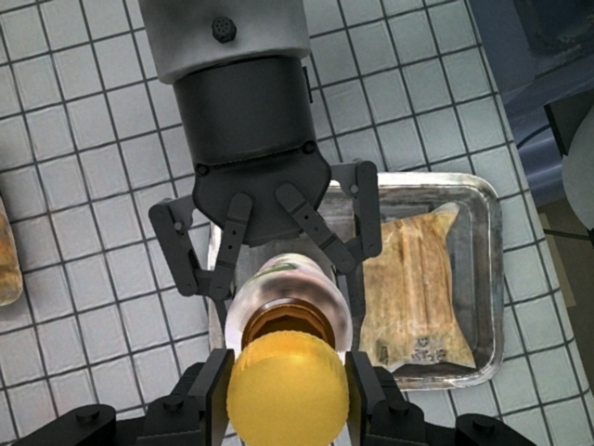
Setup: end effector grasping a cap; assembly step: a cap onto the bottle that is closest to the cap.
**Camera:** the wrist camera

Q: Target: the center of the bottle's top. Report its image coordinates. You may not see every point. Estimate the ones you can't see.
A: [287, 354]
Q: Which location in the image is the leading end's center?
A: [288, 382]
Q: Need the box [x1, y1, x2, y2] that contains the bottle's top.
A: [245, 311, 330, 398]
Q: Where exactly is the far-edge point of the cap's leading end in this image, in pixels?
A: [287, 433]
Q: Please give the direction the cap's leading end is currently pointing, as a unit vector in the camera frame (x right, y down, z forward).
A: [0.00, -0.24, 0.97]
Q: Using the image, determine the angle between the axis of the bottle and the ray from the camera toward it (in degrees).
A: 15°
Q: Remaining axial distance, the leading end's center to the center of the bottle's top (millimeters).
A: Can't tell exactly from nearly end-on: probably 19 to 38 mm. A side view would settle it.
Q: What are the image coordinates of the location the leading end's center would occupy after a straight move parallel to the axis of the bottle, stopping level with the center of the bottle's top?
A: [289, 363]
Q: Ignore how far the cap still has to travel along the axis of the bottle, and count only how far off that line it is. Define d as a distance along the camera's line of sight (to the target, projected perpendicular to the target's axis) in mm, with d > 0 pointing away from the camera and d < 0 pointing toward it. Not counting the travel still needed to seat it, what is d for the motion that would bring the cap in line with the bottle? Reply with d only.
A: -3.2
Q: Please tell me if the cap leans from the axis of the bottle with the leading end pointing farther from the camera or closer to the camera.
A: closer
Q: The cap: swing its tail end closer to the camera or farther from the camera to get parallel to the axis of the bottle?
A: closer
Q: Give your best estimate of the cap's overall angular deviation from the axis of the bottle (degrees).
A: 16°
